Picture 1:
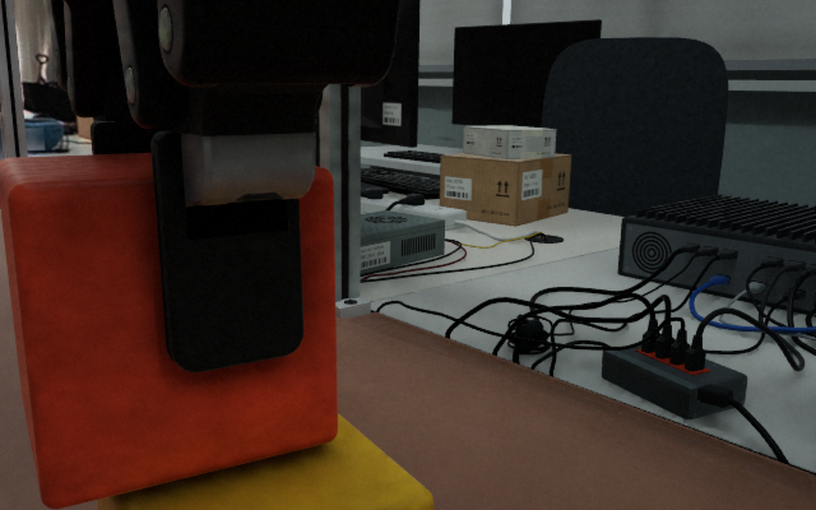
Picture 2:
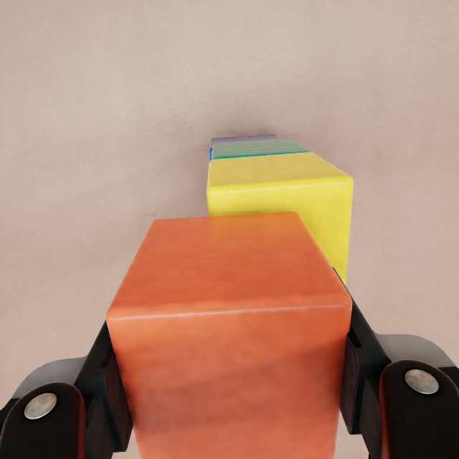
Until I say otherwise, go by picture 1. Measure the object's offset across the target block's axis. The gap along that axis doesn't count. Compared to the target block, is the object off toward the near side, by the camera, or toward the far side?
Toward the far side, 17 mm.
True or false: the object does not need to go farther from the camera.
True
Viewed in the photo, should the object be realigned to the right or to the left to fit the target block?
Right
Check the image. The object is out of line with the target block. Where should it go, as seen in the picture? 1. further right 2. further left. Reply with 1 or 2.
1
